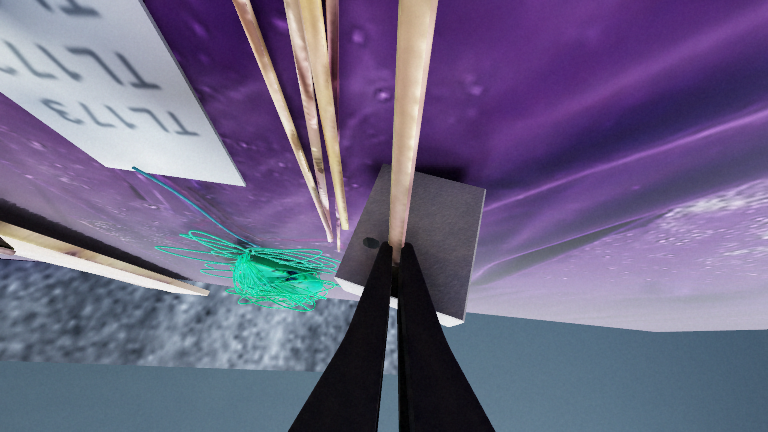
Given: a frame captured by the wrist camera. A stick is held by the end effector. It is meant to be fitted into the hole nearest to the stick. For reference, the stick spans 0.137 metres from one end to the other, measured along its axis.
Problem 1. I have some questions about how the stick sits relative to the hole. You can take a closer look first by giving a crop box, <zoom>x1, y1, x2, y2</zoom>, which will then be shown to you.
<zoom>330, 210, 450, 330</zoom>
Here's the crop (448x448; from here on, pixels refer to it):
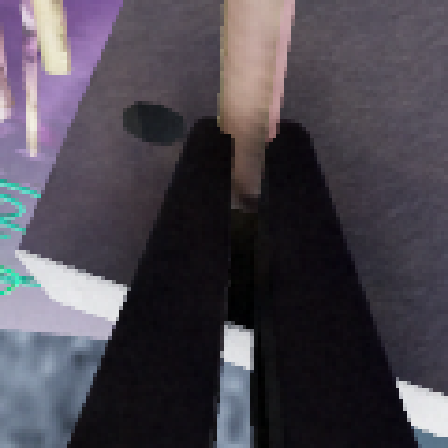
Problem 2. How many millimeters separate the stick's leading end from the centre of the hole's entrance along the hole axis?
1 mm
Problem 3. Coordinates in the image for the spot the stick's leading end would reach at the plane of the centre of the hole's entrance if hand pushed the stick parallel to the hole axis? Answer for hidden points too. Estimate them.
(241, 200)
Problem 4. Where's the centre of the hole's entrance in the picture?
(153, 123)
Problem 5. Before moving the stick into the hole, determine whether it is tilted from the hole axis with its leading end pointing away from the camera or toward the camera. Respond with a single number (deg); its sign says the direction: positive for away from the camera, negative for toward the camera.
-4
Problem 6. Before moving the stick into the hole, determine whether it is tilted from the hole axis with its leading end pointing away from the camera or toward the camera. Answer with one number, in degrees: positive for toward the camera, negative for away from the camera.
4
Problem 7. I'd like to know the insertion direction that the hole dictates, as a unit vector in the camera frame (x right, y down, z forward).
[0.02, 0.47, 0.88]
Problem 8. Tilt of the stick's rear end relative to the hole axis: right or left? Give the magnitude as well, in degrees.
right, 1°
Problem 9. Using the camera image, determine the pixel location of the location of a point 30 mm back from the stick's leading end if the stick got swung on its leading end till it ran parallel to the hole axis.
(251, 62)
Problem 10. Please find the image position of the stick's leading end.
(241, 197)
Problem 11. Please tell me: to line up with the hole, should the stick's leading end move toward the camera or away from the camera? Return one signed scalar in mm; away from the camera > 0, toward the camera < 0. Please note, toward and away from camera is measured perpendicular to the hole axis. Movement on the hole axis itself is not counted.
9
